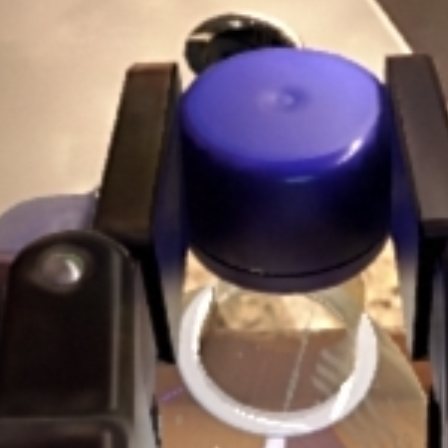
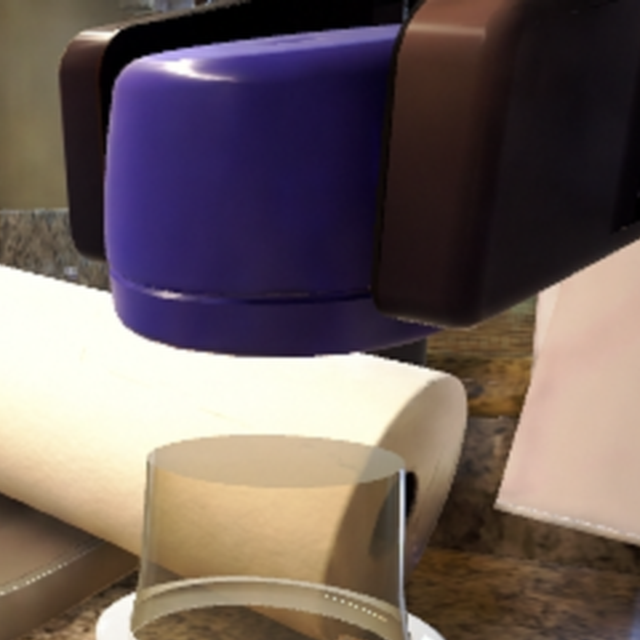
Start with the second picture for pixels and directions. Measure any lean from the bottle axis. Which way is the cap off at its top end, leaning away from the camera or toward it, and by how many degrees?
Toward the camera, 11.4°
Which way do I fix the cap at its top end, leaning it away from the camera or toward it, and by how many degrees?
Away from the camera, 11.4°
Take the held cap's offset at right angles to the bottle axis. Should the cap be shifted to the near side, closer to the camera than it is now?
No
